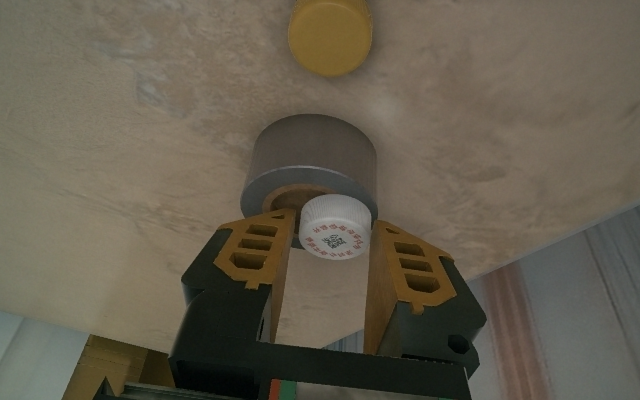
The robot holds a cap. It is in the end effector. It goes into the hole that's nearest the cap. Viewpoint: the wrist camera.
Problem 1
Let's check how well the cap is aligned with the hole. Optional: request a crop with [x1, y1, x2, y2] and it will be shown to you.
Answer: [220, 90, 470, 340]
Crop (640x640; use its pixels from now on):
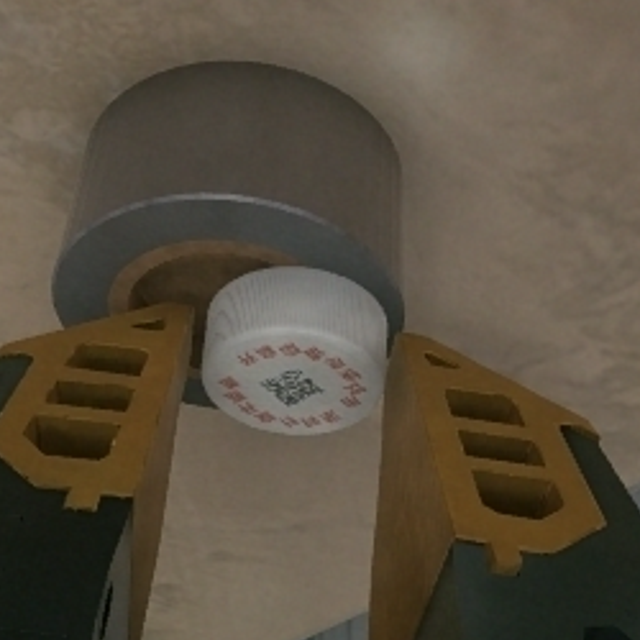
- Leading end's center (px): (296, 325)
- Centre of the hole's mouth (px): (226, 318)
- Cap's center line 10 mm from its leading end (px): (293, 373)
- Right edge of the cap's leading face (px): (386, 334)
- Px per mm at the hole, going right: 5.9
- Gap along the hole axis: 0.5 mm
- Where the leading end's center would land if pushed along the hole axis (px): (297, 322)
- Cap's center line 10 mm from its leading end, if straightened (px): (293, 374)

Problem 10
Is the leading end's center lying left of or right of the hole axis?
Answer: Right

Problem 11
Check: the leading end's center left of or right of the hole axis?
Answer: Right

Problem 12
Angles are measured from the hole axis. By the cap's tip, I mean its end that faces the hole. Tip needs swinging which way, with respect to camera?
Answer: Toward the camera.

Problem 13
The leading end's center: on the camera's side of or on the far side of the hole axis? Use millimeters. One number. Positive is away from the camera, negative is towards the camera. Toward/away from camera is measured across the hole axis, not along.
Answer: -0.7
